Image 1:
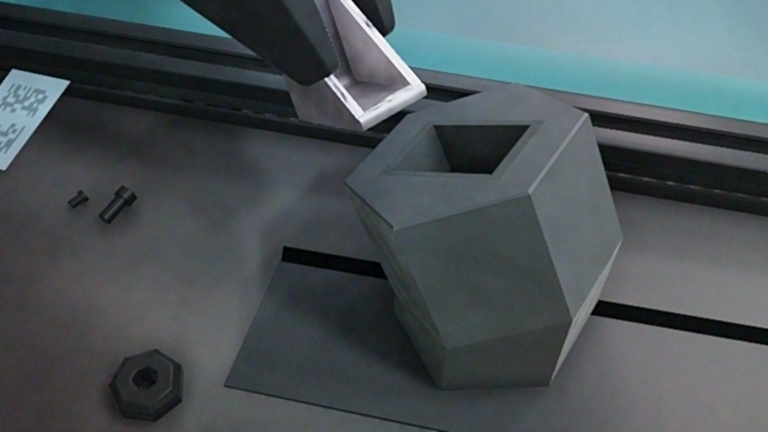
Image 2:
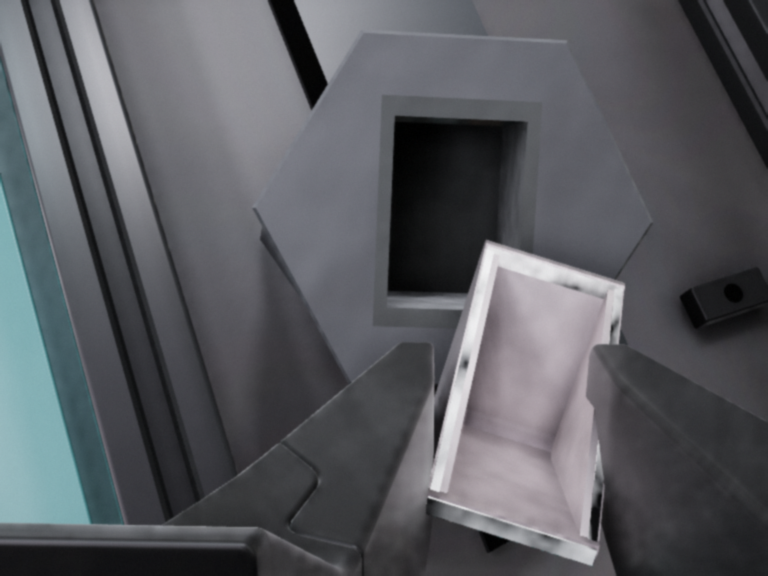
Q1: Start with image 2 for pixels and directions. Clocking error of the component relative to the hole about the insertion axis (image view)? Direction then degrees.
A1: CW 14.7 deg

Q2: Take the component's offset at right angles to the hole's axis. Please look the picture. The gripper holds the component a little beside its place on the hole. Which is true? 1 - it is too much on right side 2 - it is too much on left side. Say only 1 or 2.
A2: 1

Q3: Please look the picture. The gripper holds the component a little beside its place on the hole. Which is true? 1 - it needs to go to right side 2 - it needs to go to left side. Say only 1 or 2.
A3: 2

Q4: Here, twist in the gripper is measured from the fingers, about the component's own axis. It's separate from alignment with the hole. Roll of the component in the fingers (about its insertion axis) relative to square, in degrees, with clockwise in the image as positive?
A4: 17.1°

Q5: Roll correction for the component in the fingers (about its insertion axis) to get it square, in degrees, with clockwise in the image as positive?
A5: -17.1°

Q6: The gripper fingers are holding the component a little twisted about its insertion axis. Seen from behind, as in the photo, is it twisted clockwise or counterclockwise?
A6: Clockwise

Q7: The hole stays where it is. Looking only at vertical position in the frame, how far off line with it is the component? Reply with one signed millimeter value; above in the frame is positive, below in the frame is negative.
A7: -17.9 mm

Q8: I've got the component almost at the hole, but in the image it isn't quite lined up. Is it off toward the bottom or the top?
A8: bottom

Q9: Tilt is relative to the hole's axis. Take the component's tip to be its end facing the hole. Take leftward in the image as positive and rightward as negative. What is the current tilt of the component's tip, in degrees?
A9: -7.3°

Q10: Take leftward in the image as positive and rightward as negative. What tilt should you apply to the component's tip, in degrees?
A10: 7.3°

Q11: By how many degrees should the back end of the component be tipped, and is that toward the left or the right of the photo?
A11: 7.3°, toward the right.
